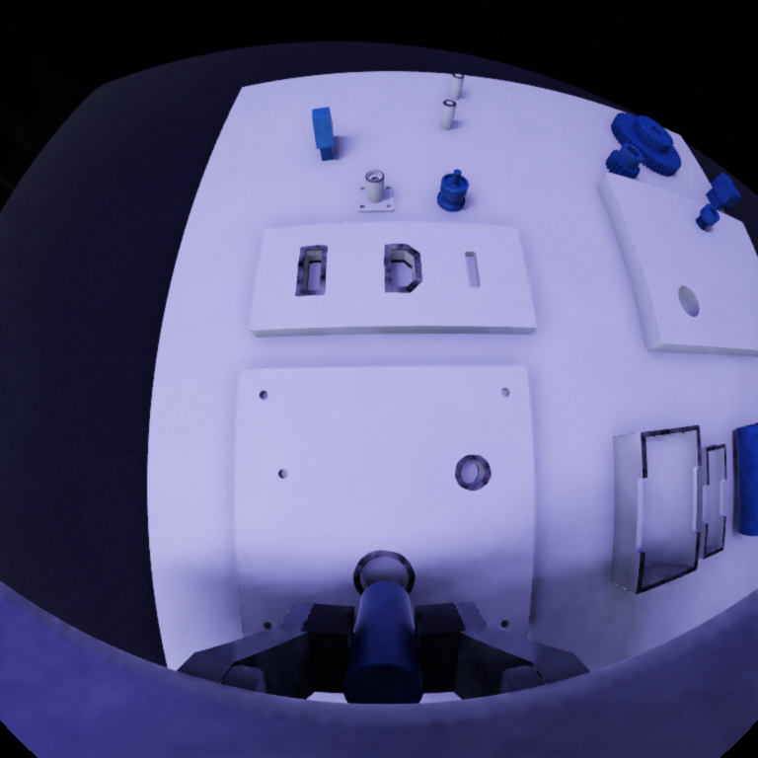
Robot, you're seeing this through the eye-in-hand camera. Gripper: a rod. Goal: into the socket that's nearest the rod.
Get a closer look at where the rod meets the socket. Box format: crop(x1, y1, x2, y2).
crop(280, 530, 490, 740)
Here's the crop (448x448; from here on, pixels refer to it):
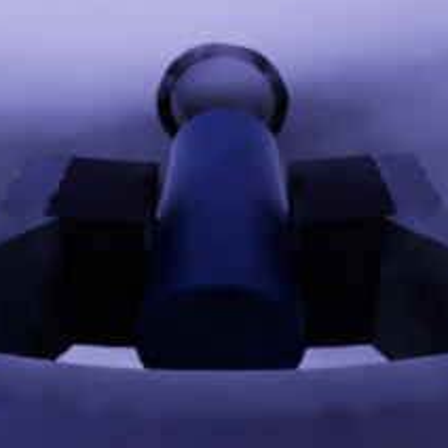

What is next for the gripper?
Move the rod 3.5 mm to the near side. Then slide it straight in.
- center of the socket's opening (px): (222, 104)
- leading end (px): (224, 153)
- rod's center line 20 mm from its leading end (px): (223, 213)
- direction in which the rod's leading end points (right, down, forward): [0.02, 0.21, 0.98]
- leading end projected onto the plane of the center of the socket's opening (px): (224, 122)
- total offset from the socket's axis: 3.5 mm
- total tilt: 1 deg
